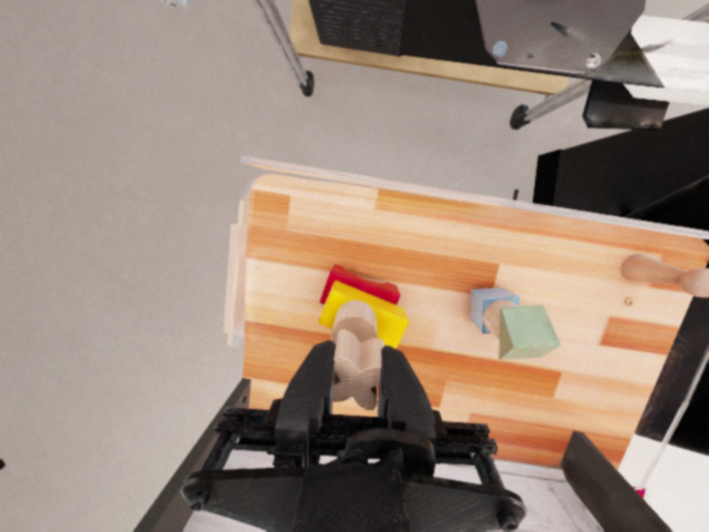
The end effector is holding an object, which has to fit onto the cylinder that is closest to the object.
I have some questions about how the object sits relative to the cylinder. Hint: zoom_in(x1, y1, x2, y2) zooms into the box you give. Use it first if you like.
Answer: zoom_in(310, 300, 440, 430)
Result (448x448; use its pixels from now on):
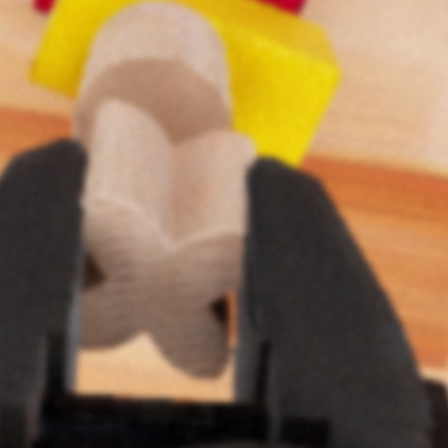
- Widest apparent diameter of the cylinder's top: 160 px
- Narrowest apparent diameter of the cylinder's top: 148 px
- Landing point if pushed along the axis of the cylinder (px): (164, 128)
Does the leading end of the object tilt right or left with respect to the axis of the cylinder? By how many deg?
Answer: 0°
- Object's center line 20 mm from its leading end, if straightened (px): (157, 258)
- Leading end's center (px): (161, 184)
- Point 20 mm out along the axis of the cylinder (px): (147, 187)
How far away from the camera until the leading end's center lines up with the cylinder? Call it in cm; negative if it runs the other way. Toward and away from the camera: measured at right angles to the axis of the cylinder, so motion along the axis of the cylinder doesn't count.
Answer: +0.04
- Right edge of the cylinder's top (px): (233, 135)
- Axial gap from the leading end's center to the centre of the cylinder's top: 1.98 cm
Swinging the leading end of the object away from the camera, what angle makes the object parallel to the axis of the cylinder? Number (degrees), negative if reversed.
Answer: +5
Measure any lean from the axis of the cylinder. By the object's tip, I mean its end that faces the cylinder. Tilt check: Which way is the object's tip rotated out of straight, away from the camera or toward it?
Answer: The tip is rotated 5° toward the camera.
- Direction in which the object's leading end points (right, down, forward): [0.03, -0.29, 0.96]
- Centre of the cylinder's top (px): (152, 129)
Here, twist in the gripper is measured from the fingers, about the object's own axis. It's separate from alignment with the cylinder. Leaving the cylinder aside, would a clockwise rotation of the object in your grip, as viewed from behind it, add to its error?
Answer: Yes
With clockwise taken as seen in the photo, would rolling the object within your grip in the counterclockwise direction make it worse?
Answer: No
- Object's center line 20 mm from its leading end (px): (157, 269)
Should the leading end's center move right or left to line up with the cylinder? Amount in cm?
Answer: Left, 0.21 cm
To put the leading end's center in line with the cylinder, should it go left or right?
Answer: Left
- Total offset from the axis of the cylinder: 0.22 cm
